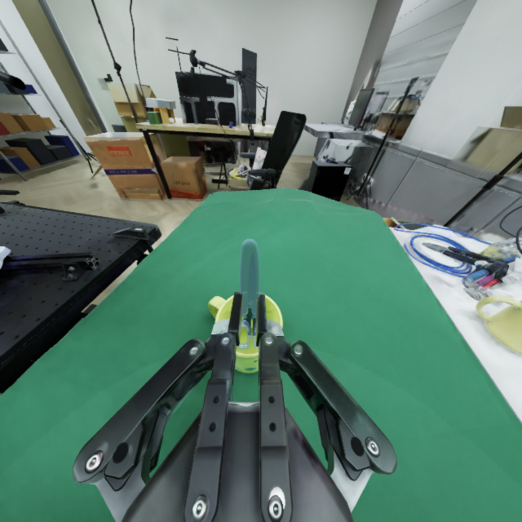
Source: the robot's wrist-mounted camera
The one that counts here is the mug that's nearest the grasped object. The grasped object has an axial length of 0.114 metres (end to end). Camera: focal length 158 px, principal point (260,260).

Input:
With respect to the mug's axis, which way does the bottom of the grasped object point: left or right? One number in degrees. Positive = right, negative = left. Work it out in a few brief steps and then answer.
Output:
Bottom at (249,315)
50 mm back along its center line: (249,294)
If it were straight, that would be at (249,290)
The difference has a component of 0.4 px right
At about 1.13 px/mm, that's 0.4 / 1.13 = 0.4 mm
Its back end leans asin(0.4 / 50) = 0° that way
Answer: 0
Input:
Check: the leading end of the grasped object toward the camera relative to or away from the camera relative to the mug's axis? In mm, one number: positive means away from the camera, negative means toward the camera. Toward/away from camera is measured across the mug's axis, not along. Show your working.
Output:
Bottom at (249,315), mug at (249,319)
Gap along the axis ≈ 26.1 mm
Pushed straight in, it lands at (249,325)
Its miss has a component of 6.4 px toward the camera
Scale that way ≈ 0.78 px/mm
Offset = 6.4 / 0.78 = 8.2 mm
Answer: -8.2
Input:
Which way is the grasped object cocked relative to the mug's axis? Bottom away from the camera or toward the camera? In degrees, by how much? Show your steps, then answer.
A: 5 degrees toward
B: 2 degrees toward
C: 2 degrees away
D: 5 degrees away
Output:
If it were straight, the grasped object would be seen about 26° from end-on
It's seen about 21° from end-on
Its back end leans 26 - 21 = 5° toward the camera, so its bottom points away from the camera
Answer: D
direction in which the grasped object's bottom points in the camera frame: [-0.06, 0.65, 0.76]
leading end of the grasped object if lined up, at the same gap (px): (249,309)
